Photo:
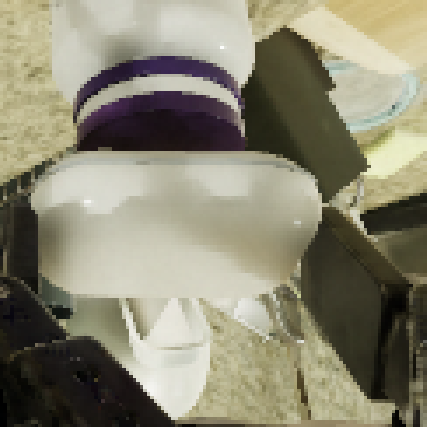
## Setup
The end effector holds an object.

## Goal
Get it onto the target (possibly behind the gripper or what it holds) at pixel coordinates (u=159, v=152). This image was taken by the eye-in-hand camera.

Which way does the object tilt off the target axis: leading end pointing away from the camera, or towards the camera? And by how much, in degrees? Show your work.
If it were straight, the object would be seen about 66° from end-on
It's seen about 58° from end-on
Its rear end leans 66 - 58 = 8° towards the camera, so its leading end points away from the camera
Answer: 8° away
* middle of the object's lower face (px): (164, 191)
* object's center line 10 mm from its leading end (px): (169, 231)
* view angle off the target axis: 63°
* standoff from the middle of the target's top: 9.6 mm
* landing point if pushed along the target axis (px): (160, 152)
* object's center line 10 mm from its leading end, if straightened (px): (169, 233)
